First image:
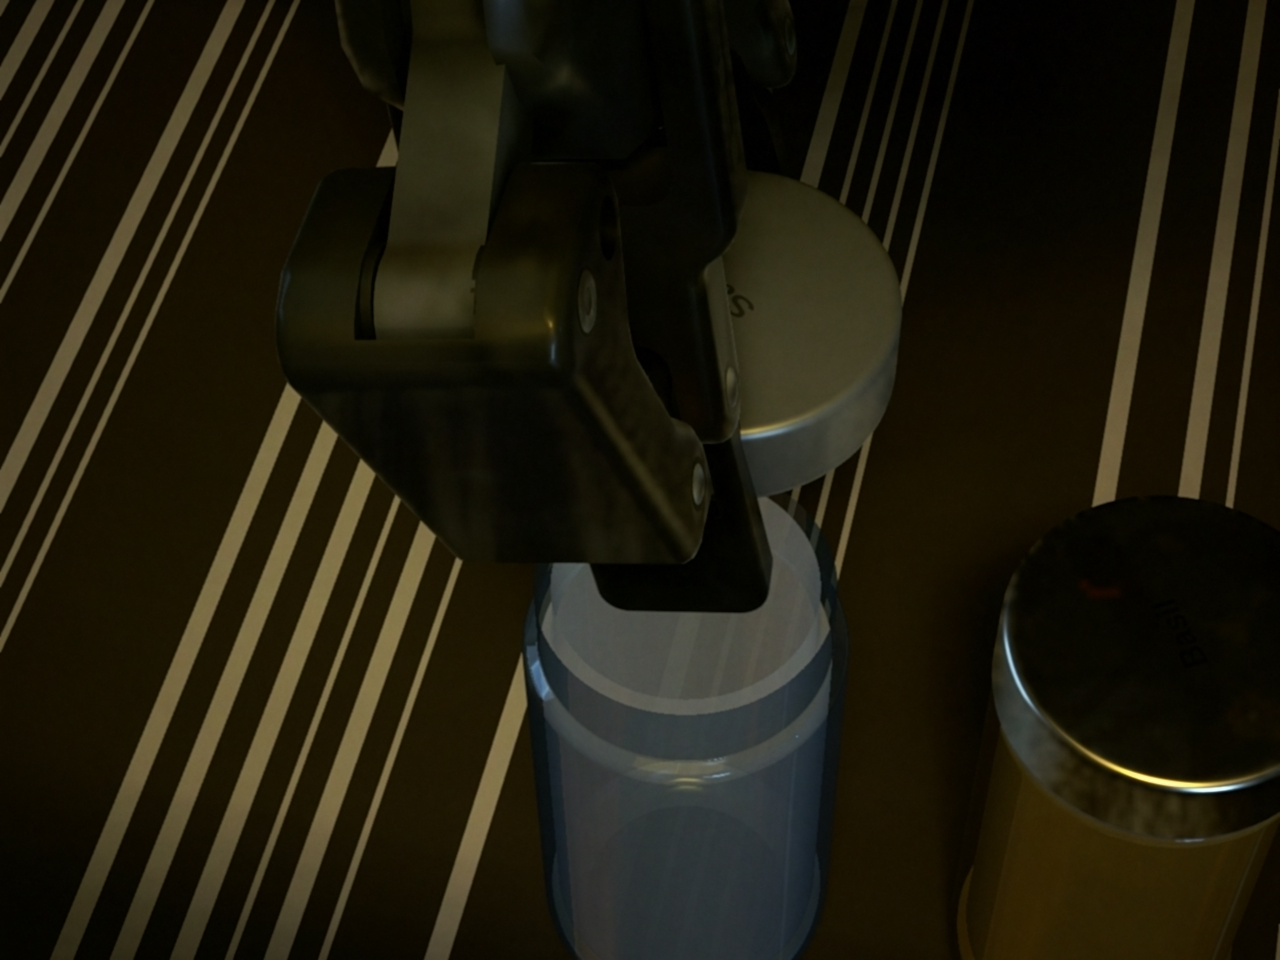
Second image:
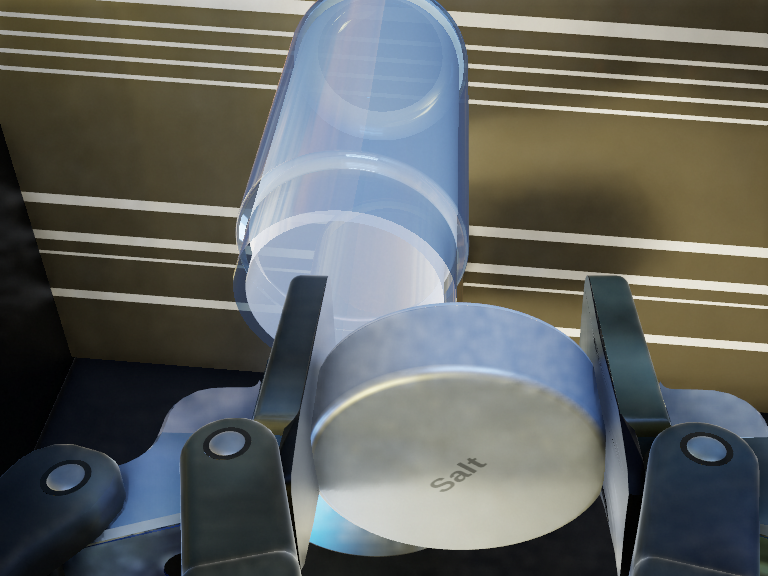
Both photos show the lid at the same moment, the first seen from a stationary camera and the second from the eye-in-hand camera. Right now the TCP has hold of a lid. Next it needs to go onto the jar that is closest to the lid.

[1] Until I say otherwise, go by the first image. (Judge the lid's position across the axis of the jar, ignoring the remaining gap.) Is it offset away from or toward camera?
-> Away
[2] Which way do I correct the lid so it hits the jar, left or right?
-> left
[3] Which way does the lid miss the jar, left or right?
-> right
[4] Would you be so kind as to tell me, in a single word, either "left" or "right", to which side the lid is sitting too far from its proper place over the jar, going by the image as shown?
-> right
